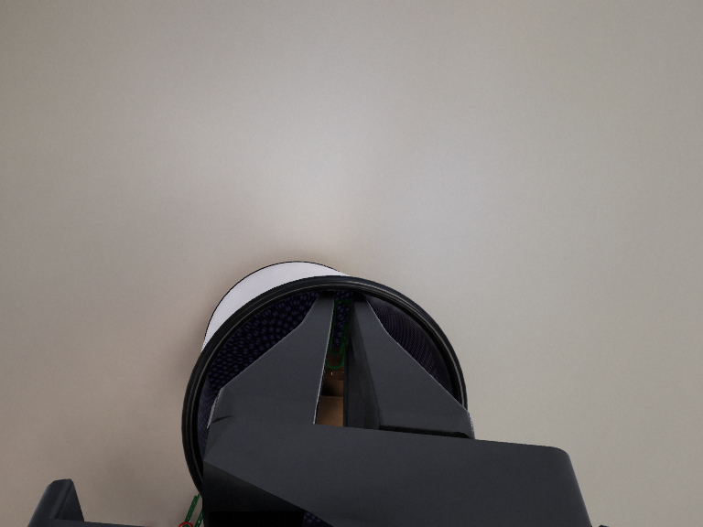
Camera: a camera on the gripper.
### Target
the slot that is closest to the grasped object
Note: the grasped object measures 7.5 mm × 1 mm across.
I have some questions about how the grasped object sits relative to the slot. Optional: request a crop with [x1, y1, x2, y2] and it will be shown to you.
[260, 260, 390, 390]
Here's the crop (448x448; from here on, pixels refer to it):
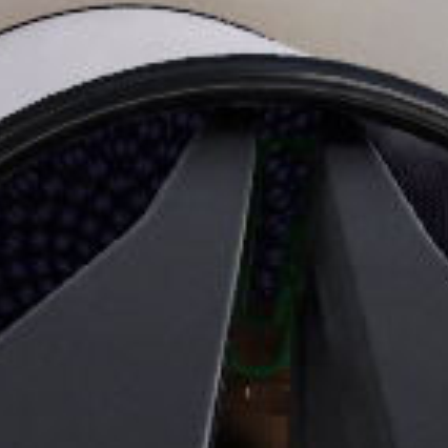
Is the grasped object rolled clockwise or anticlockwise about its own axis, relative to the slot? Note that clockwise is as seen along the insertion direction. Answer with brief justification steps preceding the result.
Across its leading end, its midline runs from (222, 371) to (279, 380)
Matched to the slot, that would run from (221, 373) to (280, 378)
So it's rolled about 7° clockwise
So: Clockwise
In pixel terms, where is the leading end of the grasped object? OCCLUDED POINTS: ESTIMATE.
(250, 376)
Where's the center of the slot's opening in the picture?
(302, 401)
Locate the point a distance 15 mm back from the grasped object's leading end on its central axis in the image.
(267, 246)
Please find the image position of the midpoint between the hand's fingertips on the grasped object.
(279, 150)
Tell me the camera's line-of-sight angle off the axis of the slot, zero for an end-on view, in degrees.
56
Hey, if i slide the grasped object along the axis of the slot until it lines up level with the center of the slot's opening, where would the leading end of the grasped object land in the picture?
(248, 396)
